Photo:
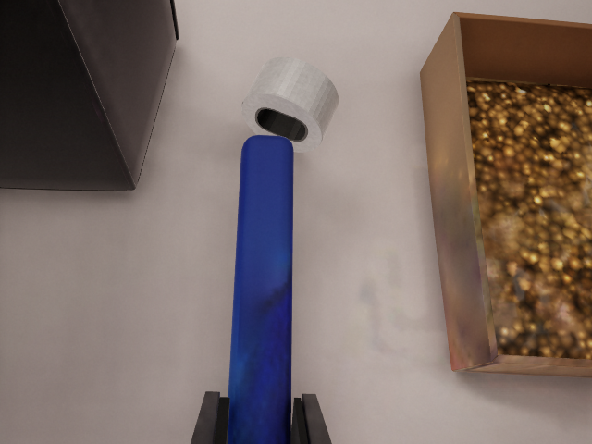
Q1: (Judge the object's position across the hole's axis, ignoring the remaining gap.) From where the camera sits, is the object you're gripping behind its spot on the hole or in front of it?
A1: In front
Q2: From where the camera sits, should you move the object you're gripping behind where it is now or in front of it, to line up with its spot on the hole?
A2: Behind
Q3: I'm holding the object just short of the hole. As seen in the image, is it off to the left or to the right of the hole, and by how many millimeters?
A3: To the left, 2.1 mm
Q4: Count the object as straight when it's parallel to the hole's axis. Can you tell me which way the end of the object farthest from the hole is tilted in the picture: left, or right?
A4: Right
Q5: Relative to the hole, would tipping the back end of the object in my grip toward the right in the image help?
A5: No
